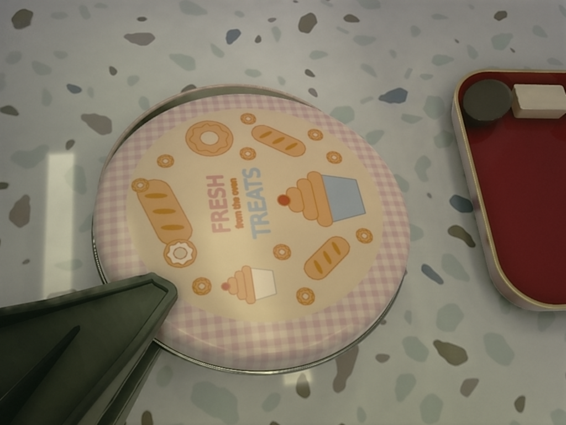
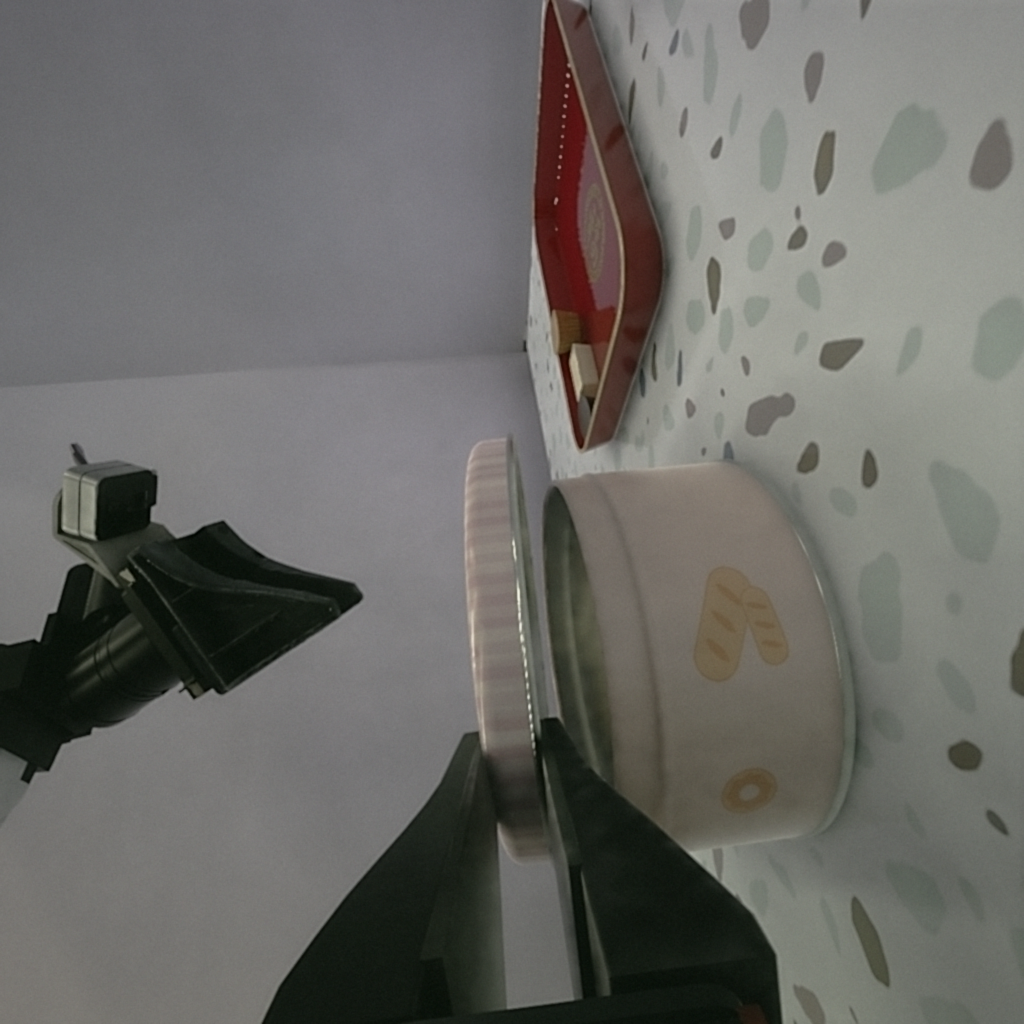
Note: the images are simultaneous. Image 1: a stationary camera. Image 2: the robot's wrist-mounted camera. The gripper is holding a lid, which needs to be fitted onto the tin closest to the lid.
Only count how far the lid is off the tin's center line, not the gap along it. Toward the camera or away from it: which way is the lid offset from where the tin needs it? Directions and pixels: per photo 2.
Toward
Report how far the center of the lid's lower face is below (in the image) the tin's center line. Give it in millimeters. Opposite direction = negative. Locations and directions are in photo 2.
-9
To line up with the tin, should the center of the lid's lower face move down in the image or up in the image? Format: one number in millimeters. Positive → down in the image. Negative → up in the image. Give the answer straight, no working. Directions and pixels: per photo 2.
9
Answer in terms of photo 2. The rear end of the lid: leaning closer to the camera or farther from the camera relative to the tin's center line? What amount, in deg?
Farther, 7°
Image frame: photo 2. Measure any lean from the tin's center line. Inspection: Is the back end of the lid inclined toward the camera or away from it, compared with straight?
The back end is inclined 7° away from the camera.
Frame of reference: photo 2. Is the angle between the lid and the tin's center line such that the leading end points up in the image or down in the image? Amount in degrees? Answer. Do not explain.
Down, 1°
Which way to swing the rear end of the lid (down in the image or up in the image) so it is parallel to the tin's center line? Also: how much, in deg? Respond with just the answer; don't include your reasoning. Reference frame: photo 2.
Down, 1°
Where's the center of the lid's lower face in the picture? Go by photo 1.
[254, 223]
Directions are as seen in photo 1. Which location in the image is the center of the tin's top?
[240, 193]
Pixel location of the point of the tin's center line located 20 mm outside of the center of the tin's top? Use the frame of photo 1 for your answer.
[242, 171]
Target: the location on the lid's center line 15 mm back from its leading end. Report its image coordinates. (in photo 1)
[258, 204]
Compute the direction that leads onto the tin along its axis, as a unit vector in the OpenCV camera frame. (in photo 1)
[-0.11, 0.46, 0.88]
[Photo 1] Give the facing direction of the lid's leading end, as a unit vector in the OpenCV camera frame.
[-0.14, 0.56, 0.82]
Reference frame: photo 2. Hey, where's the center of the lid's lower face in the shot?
[537, 633]
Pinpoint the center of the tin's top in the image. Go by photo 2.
[568, 656]
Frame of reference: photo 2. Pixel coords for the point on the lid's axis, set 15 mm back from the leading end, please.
[494, 637]
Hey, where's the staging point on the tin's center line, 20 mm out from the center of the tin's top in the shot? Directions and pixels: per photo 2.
[515, 662]
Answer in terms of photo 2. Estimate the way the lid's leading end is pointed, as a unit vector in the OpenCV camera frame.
[0.99, -0.11, -0.05]
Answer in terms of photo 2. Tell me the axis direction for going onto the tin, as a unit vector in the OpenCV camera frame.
[0.99, -0.10, 0.07]
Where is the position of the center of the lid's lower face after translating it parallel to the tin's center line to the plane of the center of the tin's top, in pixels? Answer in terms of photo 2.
[573, 629]
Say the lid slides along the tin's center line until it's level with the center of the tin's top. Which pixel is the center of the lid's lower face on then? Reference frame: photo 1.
[252, 235]
